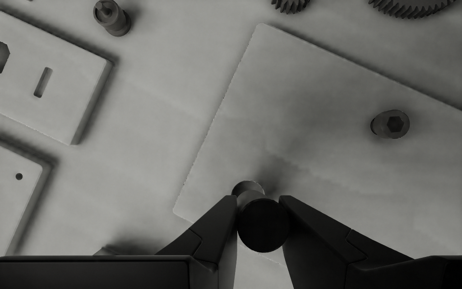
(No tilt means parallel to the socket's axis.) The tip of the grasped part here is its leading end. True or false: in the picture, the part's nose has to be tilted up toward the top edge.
True

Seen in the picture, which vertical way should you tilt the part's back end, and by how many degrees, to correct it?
Down, 6°

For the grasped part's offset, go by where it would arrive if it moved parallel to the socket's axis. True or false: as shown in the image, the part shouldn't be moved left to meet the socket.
False

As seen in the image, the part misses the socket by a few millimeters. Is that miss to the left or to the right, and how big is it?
To the right, 1.6 mm

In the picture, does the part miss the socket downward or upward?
It misses downward in the picture.

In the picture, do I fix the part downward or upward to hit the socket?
Fix it upward in the picture.

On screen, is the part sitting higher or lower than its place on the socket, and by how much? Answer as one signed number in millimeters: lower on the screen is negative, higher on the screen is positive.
-2.7 mm

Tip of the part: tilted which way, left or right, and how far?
3° to the left
